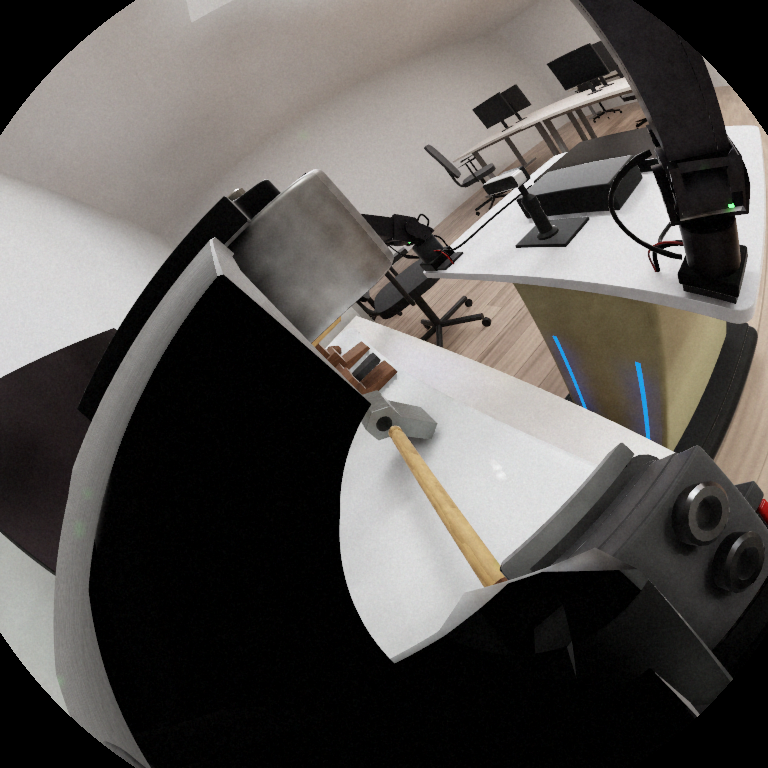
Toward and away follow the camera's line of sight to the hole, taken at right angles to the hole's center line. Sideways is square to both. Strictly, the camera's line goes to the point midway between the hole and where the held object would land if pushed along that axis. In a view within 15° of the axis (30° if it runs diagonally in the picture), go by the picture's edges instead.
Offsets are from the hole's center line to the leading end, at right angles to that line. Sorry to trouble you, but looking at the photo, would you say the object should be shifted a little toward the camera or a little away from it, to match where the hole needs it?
toward
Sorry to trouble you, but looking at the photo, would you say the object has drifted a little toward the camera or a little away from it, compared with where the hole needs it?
away
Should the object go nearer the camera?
Yes
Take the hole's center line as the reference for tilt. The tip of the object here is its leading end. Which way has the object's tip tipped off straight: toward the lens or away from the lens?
Away from the lens, by 5°.
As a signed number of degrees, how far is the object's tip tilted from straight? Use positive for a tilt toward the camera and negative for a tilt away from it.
-5°
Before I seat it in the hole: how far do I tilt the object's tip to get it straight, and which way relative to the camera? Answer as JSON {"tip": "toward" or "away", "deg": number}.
{"tip": "toward", "deg": 5}
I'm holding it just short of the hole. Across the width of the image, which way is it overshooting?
To the right.
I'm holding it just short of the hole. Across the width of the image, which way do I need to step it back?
To the left.
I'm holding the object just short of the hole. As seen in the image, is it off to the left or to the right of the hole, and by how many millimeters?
To the right, 3.2 mm
